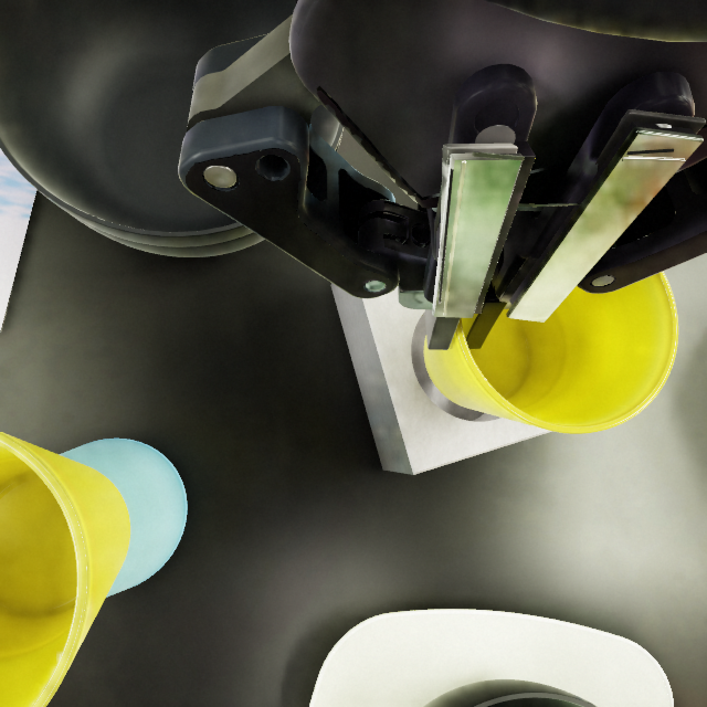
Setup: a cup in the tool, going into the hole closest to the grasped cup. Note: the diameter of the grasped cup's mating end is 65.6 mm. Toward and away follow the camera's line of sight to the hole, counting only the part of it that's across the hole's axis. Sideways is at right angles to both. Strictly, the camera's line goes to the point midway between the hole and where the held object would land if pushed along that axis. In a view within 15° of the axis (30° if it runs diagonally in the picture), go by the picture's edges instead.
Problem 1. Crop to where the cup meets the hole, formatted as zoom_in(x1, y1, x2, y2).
zoom_in(380, 200, 660, 480)
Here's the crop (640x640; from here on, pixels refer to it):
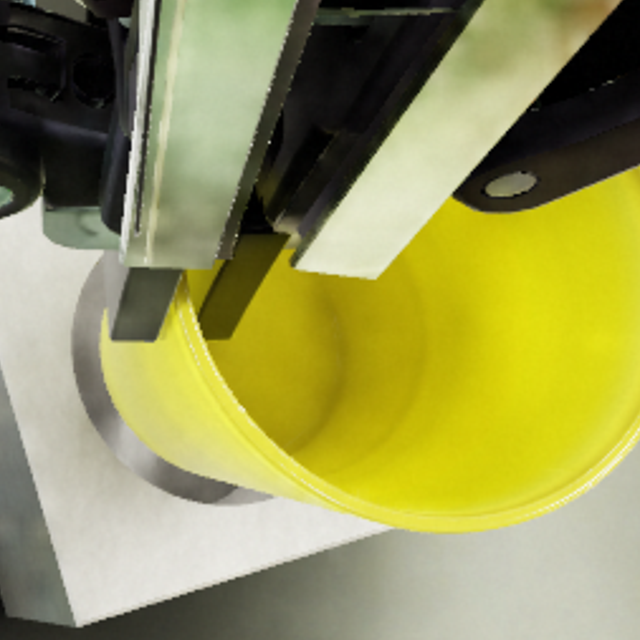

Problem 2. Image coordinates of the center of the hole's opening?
(219, 352)

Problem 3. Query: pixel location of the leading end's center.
(223, 351)

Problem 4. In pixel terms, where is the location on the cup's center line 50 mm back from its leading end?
(329, 303)

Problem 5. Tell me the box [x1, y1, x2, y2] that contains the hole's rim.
[71, 206, 360, 505]

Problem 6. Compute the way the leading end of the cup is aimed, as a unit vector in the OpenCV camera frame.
[-0.12, 0.17, 0.98]

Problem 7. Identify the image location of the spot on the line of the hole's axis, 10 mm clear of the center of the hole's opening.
(239, 343)

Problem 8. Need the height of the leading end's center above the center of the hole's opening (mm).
2.0 mm

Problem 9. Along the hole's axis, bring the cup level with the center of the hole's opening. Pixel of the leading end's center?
(219, 353)

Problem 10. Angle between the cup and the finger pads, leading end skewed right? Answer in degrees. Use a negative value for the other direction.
-8

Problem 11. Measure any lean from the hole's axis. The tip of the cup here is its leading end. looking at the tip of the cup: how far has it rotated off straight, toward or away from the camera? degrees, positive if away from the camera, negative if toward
+3°

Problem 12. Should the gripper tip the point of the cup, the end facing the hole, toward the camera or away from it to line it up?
Toward the camera
